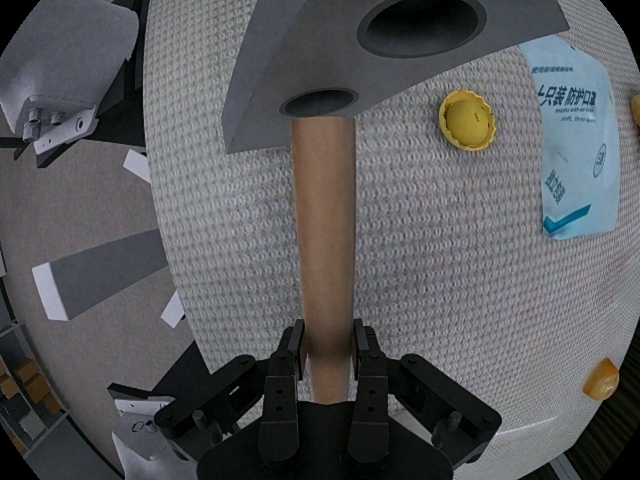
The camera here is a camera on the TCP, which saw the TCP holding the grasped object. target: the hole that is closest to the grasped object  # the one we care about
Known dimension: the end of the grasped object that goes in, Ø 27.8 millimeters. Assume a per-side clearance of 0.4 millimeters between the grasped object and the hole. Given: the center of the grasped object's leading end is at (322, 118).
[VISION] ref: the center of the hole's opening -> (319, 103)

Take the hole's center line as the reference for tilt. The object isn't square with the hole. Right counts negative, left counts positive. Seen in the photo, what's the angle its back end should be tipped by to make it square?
-9°
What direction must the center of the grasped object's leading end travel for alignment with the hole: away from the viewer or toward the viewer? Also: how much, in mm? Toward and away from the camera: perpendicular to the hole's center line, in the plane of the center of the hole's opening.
4.7 mm toward
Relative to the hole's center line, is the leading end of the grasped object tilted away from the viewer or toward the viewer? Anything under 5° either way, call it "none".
Toward
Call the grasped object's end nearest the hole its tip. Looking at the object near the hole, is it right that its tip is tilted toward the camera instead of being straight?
Yes
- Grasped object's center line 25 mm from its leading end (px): (324, 175)
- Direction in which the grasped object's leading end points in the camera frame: [-0.04, -0.92, -0.40]
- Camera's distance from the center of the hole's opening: 10.9 cm
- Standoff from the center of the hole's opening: 5.4 mm
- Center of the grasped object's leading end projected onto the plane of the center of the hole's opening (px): (320, 107)
